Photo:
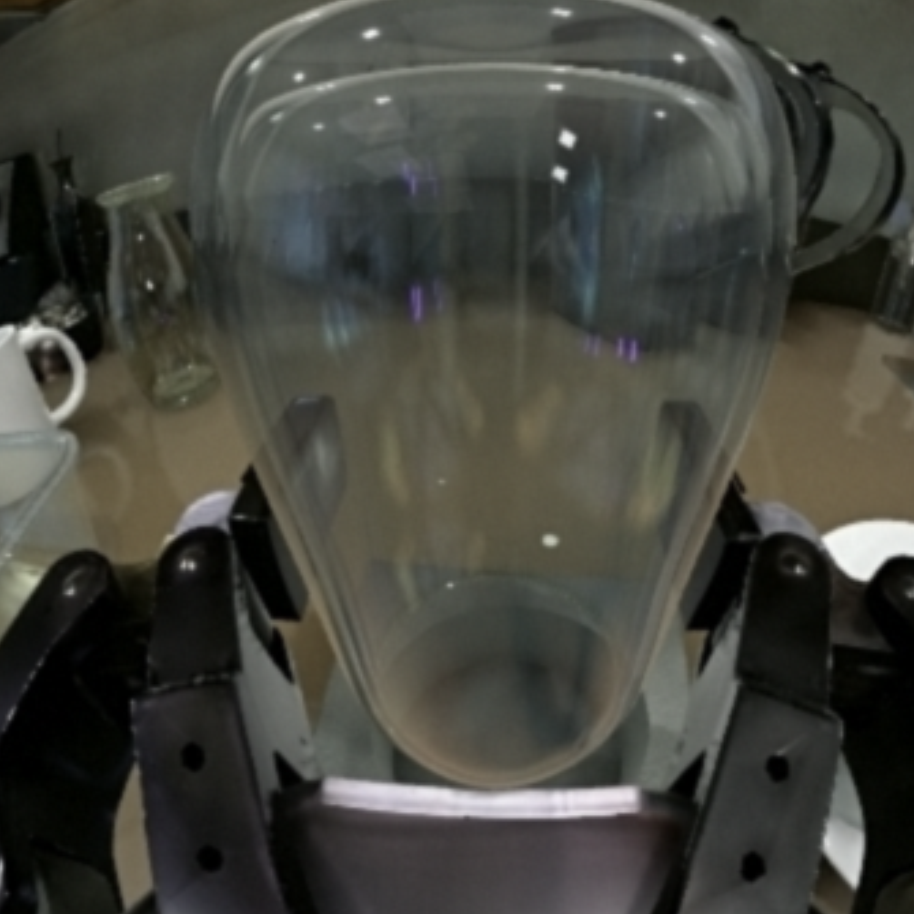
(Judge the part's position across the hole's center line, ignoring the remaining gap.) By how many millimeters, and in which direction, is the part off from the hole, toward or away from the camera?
9 mm away from the camera

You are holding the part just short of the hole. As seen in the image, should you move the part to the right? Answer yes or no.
Yes

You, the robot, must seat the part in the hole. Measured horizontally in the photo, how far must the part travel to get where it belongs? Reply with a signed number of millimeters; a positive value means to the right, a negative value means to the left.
+4 mm
